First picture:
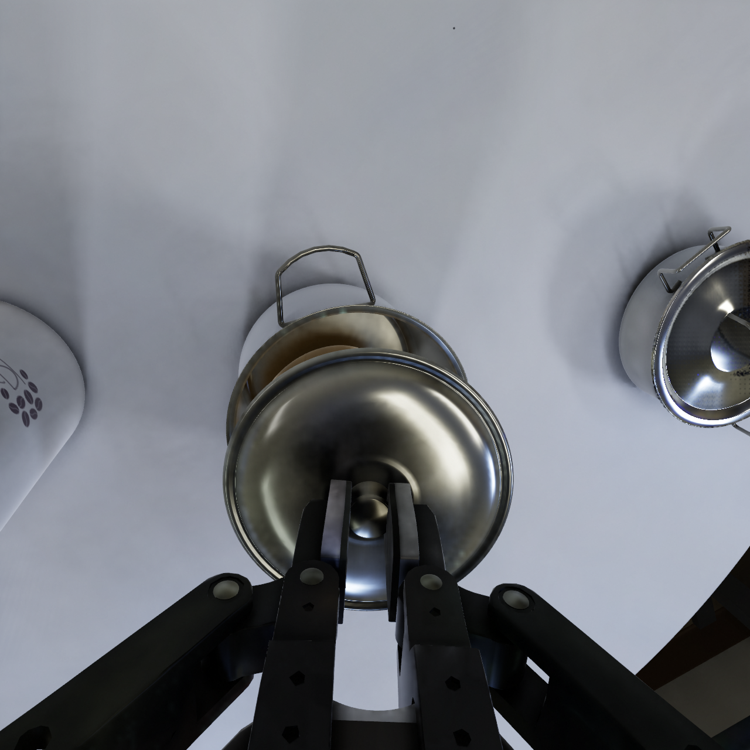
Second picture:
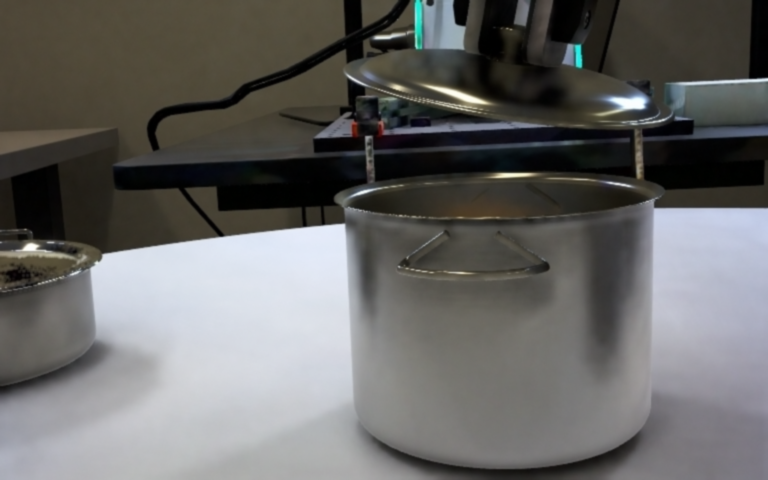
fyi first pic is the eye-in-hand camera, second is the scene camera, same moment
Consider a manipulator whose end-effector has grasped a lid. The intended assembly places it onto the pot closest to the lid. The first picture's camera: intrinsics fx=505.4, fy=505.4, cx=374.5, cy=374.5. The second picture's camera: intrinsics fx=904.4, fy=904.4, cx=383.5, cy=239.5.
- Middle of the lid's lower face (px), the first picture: (368, 488)
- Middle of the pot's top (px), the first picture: (355, 427)
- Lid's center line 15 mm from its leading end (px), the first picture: (369, 512)
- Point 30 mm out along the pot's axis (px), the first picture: (372, 466)
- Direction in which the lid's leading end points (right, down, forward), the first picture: [-0.02, -0.27, 0.96]
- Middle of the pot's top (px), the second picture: (495, 190)
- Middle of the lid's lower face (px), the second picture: (506, 89)
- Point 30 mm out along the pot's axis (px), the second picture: (494, 86)
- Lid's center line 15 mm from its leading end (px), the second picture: (514, 38)
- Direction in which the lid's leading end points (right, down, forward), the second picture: [-0.11, 0.94, 0.33]
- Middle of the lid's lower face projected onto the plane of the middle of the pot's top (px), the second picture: (507, 186)
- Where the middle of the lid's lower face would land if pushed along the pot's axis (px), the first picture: (353, 448)

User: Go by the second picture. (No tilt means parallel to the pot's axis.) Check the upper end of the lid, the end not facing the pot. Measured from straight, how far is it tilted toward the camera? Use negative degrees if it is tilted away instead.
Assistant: 7°

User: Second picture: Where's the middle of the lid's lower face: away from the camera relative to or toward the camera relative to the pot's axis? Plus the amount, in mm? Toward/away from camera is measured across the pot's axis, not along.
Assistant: Away, 8.3 mm

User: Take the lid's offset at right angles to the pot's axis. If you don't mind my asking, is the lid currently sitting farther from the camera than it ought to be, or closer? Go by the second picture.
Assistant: farther

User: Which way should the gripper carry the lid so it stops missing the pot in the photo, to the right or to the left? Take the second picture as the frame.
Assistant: It should carry it to the left.

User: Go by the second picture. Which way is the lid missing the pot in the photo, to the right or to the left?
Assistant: It's missing it to the right.

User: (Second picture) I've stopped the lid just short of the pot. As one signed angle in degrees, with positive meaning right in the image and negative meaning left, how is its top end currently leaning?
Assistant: 10°

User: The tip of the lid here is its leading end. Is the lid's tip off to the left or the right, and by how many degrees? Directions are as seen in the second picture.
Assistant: The left, 10°

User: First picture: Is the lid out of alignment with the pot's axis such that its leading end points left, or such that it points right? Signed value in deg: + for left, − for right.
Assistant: -10

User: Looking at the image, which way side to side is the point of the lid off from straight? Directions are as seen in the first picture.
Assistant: Right
